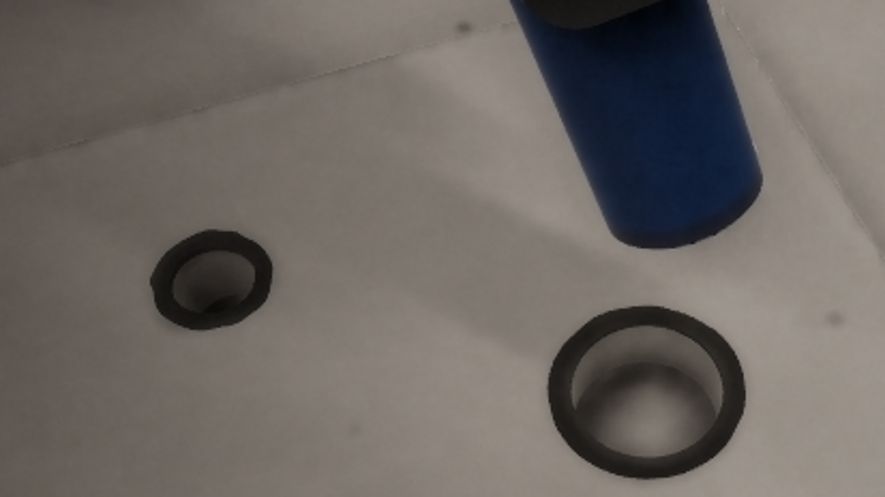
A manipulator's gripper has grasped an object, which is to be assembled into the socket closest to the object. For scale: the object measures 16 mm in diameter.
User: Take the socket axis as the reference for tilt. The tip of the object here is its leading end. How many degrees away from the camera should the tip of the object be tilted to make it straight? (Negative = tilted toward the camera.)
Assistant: 19°
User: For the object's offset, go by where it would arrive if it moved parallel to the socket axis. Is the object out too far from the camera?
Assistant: Yes
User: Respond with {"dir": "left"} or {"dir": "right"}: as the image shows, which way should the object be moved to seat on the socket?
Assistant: {"dir": "left"}
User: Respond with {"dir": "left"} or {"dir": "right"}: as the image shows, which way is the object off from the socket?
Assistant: {"dir": "right"}
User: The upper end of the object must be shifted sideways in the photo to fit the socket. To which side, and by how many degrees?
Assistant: Right, 22°
